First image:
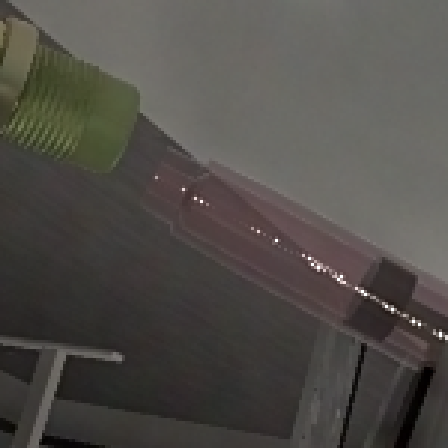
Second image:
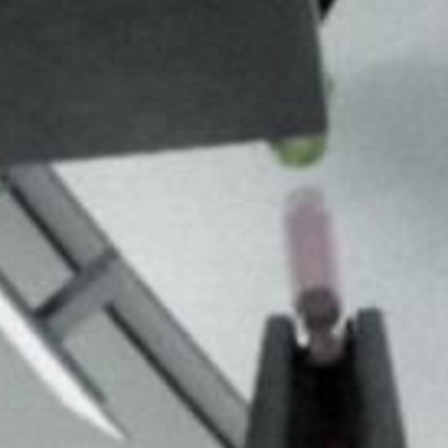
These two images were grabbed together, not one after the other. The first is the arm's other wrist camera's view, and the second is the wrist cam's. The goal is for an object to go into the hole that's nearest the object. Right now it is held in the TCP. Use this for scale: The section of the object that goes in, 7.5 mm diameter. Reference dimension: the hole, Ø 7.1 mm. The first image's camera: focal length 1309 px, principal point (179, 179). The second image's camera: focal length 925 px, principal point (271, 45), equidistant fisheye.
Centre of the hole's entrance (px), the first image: (121, 131)
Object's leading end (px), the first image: (154, 176)
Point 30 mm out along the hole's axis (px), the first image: (410, 245)
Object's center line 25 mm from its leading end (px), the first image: (419, 319)
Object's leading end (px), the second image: (304, 198)
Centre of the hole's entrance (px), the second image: (298, 146)
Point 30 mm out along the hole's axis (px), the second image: (313, 255)
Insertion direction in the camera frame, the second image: [-0.11, -0.69, -0.72]
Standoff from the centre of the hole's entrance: 0.0025 m
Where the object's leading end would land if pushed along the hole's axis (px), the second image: (303, 187)
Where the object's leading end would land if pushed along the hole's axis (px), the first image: (127, 166)

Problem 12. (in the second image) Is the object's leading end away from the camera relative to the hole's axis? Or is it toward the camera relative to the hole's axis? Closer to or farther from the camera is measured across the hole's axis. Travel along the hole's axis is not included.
Toward

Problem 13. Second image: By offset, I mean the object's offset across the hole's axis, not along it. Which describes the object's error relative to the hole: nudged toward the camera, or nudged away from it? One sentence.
It's nudged toward the camera.

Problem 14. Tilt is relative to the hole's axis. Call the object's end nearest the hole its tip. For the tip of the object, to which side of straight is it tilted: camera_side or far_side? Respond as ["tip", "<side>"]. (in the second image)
["tip", "far_side"]
